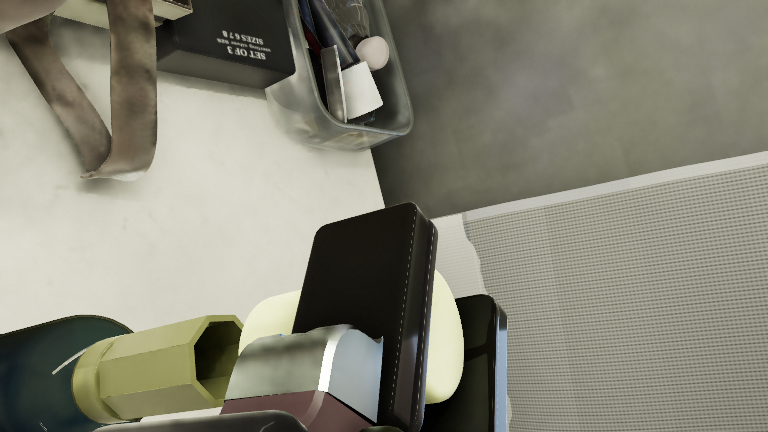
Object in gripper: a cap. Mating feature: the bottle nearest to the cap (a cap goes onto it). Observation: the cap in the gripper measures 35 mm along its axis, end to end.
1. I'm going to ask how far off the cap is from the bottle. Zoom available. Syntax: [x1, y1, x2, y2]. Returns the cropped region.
[150, 62, 520, 432]
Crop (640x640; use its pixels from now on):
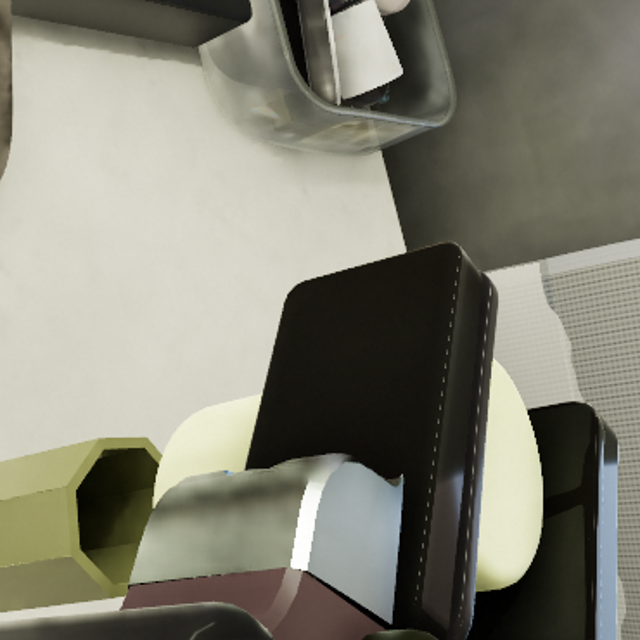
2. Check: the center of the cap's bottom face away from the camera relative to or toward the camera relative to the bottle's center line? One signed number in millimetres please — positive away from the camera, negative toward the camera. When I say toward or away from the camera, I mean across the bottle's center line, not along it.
-2.4
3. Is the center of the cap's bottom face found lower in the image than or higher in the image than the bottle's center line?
Lower
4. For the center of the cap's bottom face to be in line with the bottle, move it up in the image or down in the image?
Up
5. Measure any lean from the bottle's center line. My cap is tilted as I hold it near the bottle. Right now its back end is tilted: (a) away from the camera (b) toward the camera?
a
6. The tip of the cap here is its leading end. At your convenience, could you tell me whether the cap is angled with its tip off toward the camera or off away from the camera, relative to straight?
Toward
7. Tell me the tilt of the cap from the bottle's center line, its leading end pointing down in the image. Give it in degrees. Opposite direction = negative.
0.7
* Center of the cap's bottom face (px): (223, 512)
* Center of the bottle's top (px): (130, 515)
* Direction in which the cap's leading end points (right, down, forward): [-0.86, 0.25, 0.45]
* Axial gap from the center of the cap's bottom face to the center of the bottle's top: 17.6 mm
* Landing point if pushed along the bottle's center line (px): (117, 530)
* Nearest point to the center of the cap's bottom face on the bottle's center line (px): (235, 496)
